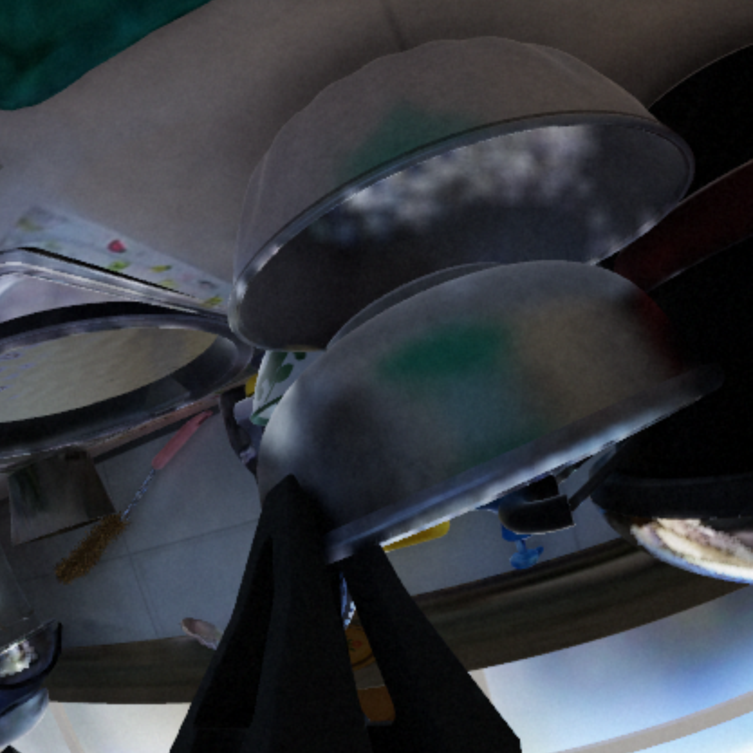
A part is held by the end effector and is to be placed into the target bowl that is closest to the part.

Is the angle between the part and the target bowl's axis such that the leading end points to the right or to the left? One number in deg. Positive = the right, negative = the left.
-7
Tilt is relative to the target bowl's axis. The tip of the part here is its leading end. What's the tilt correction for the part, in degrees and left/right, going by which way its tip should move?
7° right
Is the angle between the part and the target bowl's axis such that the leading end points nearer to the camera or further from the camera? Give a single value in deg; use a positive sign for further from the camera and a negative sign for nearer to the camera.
+9
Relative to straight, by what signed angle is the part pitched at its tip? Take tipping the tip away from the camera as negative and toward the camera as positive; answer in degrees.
-9°
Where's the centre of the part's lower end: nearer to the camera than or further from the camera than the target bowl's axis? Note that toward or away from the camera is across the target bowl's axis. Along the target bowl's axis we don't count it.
Nearer
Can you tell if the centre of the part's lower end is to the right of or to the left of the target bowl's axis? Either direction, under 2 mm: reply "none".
Left
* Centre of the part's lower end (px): (424, 326)
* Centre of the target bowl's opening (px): (471, 266)
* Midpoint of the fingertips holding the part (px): (304, 484)
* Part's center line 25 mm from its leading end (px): (453, 388)
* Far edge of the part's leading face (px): (441, 353)
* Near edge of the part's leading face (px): (397, 285)
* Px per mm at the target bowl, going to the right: 2.6
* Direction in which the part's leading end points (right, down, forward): [-0.36, -0.90, 0.24]
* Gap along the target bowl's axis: 18.0 mm
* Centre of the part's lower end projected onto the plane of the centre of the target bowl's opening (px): (407, 280)
